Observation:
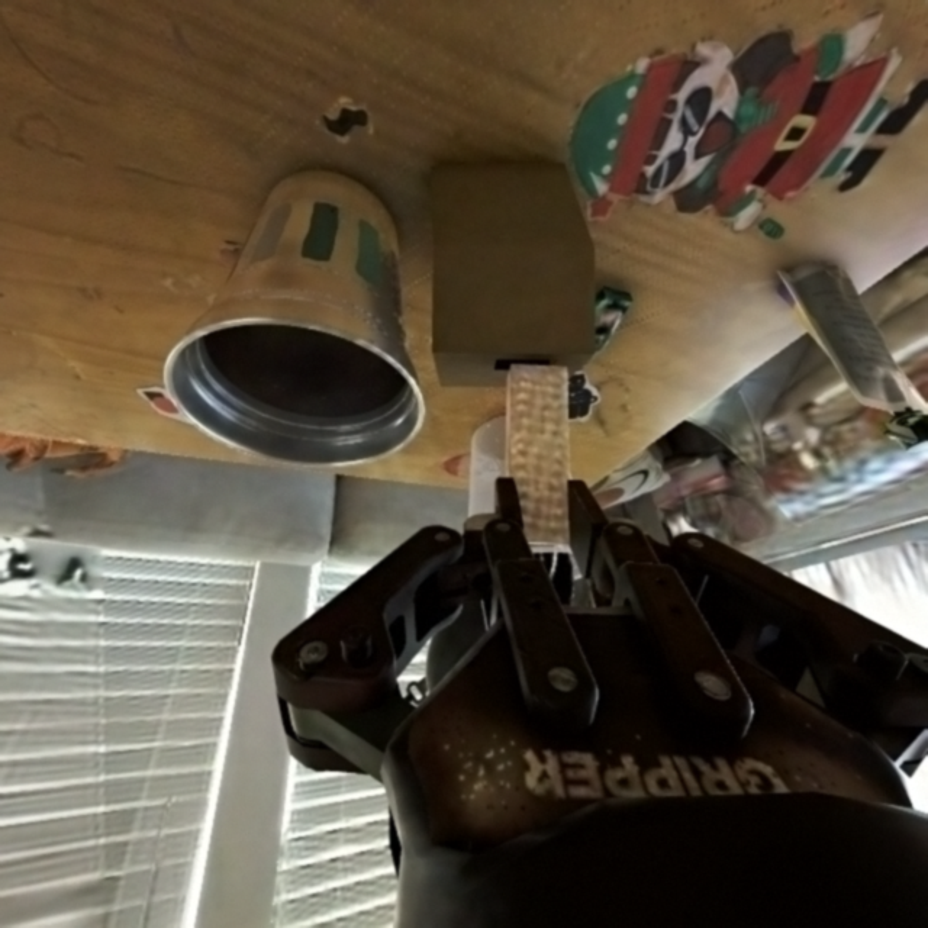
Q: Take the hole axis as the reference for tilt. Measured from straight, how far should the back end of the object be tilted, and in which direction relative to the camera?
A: 10.2°, away from the camera

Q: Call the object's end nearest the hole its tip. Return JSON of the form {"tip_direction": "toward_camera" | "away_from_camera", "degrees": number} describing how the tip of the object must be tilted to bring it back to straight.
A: {"tip_direction": "toward_camera", "degrees": 10.2}

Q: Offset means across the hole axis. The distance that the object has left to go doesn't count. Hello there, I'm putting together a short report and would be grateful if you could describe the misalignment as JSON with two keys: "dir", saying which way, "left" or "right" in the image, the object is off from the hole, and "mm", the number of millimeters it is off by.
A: {"dir": "right", "mm": 5.1}

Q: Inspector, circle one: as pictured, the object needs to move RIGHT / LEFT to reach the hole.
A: Left
